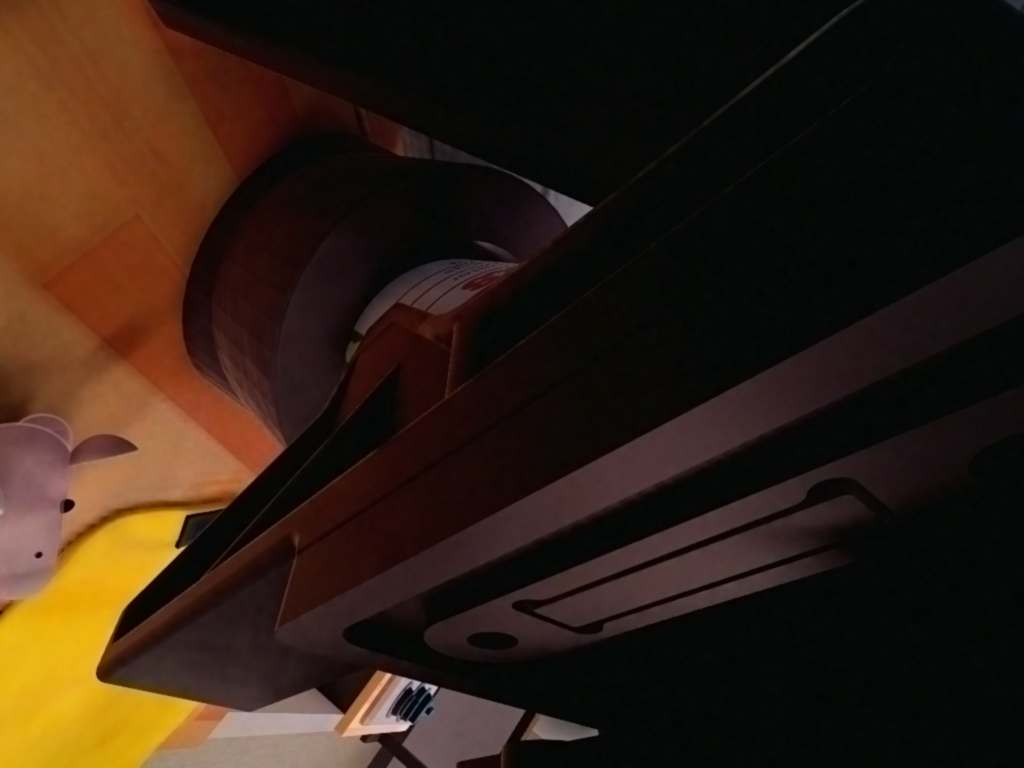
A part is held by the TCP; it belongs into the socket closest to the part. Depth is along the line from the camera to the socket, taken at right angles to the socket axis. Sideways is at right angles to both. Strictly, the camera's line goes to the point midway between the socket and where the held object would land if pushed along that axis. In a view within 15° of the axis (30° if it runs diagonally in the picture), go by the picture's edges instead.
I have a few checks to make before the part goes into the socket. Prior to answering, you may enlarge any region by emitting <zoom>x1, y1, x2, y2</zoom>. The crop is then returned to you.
<zoom>220, 140, 700, 620</zoom>
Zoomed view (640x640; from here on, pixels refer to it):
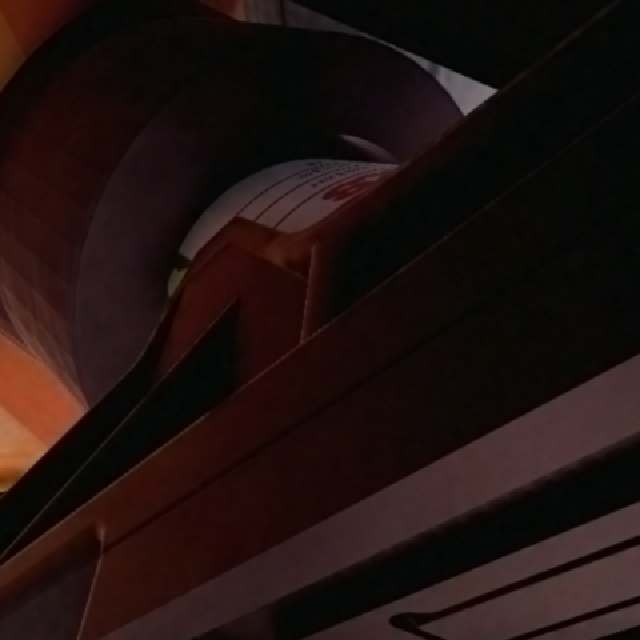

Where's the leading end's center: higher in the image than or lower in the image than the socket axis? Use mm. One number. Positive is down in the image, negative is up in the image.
4.9

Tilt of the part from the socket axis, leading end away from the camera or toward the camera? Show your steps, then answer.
Leading end at (317, 314)
10 mm back along its center line: (336, 324)
If it were straight, that would be at (344, 329)
The difference has a component of 9.2 px toward the camera
At about 3.71 px/mm, that's 9.2 / 3.71 = 2.5 mm
Its rear end leans asin(2.5 / 10) = 14° that way, so its leading end points away from the camera
=> away

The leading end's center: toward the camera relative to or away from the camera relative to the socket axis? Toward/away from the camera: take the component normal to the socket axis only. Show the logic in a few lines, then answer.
Leading end at (317, 314), socket at (318, 289)
Gap along the axis ≈ 10.0 mm
Pushed straight in, it lands at (293, 300)
Its miss has a component of 17.4 px toward the camera
Scale that way ≈ 3.54 px/mm
Offset = 17.4 / 3.54 = 4.9 mm
=> toward

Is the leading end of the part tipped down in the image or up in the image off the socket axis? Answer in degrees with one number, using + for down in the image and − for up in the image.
1
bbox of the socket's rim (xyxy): [174, 134, 435, 430]
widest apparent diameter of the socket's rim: 309 px
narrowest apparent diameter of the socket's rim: 245 px
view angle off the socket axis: 38 degrees
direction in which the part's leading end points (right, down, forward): [-0.45, -0.21, 0.87]
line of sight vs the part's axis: 25 degrees
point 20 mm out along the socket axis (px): (371, 317)
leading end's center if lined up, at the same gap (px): (344, 303)
